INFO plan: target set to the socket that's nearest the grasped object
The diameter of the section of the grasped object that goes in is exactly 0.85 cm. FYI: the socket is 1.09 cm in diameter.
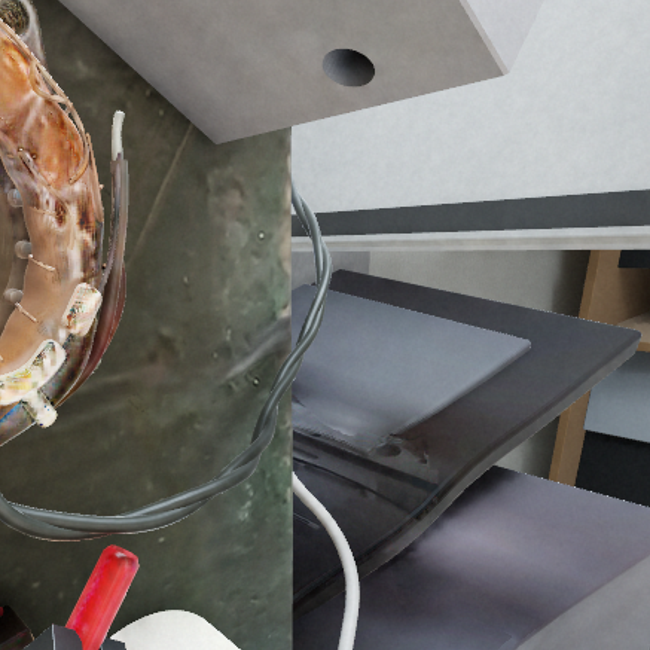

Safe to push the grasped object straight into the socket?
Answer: Not yet. Shift the grasped object 3.3 mm to the far side. Then push it straight in.

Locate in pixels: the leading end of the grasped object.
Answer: (124, 551)

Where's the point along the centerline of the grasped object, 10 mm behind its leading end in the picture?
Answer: (104, 593)

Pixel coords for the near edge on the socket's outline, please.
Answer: (356, 50)

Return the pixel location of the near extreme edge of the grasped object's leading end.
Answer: (122, 554)

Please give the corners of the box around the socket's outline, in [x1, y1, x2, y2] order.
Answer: [322, 48, 374, 86]

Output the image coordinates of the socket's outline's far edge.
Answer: (340, 84)

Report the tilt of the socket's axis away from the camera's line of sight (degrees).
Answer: 56.8

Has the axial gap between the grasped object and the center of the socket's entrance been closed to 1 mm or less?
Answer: No

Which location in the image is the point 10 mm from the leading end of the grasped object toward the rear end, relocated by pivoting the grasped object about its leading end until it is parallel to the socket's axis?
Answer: (104, 594)

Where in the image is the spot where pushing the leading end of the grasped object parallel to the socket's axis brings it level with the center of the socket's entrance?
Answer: (350, 57)
